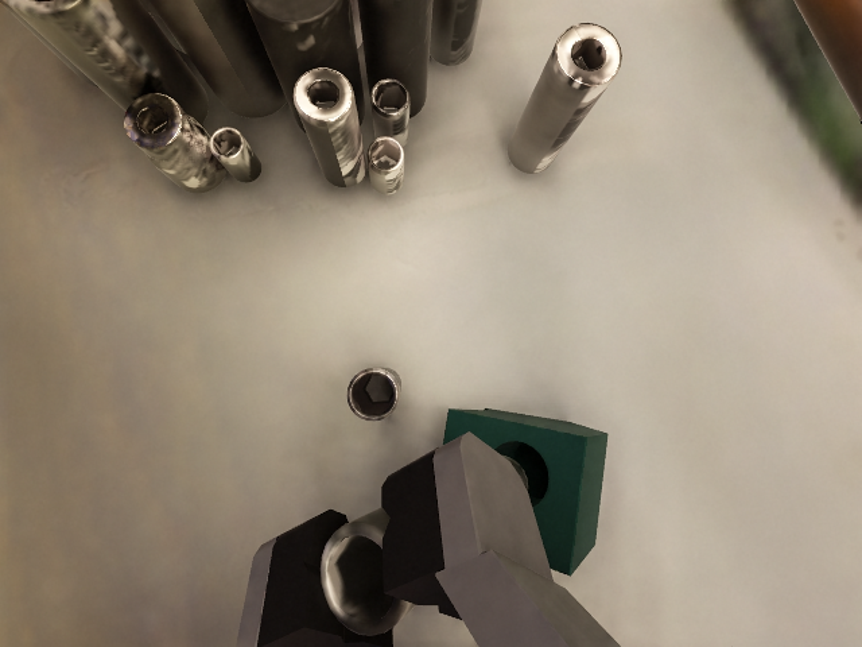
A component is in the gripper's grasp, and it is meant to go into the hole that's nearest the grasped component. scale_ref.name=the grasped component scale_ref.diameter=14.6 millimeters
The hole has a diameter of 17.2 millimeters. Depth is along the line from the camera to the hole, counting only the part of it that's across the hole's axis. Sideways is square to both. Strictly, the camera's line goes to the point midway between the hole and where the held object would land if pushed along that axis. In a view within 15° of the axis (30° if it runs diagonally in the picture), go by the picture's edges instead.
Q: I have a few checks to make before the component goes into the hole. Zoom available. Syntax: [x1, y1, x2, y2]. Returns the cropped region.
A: [440, 390, 580, 530]
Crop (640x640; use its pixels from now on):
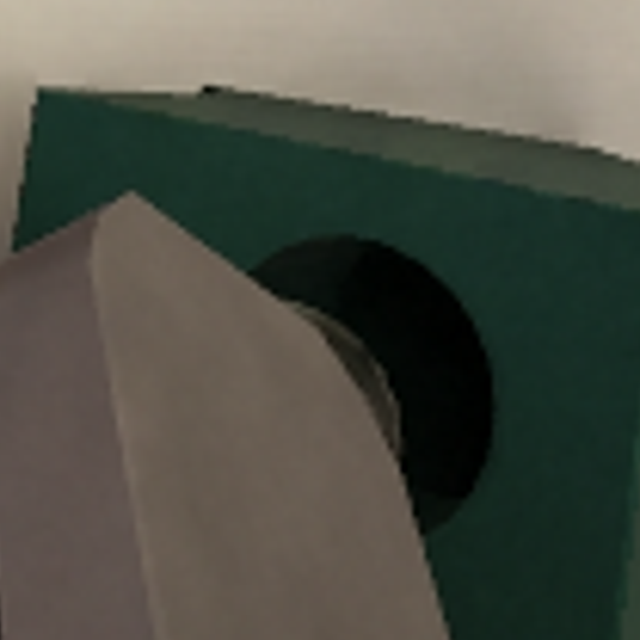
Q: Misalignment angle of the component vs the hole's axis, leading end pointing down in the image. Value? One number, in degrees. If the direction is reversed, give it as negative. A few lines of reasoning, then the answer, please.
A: Leading end at (281, 427)
10 mm back along its center line: (223, 466)
If it were straight, that would be at (213, 450)
The difference has a component of 18.8 px down in the image
At about 20.3 px/mm, that's 18.8 / 20.3 = 0.9 mm
Its rear end leans asin(0.9 / 10) = 5° that way, so its leading end points up in the image
Answer: -5
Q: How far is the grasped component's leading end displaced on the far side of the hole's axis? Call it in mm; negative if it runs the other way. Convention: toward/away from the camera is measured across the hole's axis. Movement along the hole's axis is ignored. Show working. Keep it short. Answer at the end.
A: Leading end at (281, 427), hole at (345, 391)
Gap along the axis ≈ 1.0 mm
Pushed straight in, it lands at (287, 425)
Its miss has a component of 65.6 px away from the camera
Scale that way ≈ 16.35 px/mm
Offset = 65.6 / 16.35 = 4.0 mm
Answer: 4.0
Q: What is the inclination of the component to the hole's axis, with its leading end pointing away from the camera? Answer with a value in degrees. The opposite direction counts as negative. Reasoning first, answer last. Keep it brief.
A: Leading end at (281, 427)
10 mm back along its center line: (223, 466)
If it were straight, that would be at (213, 450)
The difference has a component of 4.1 px toward the camera
At about 17.3 px/mm, that's 4.1 / 17.3 = 0.2 mm
Its rear end leans asin(0.2 / 10) = 1° that way, so its leading end points away from the camera
Answer: 1
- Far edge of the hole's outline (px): (213, 435)
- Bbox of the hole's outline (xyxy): [206, 235, 495, 552]
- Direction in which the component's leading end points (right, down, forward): [0.44, 0.11, 0.89]
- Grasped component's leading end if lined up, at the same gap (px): (339, 393)
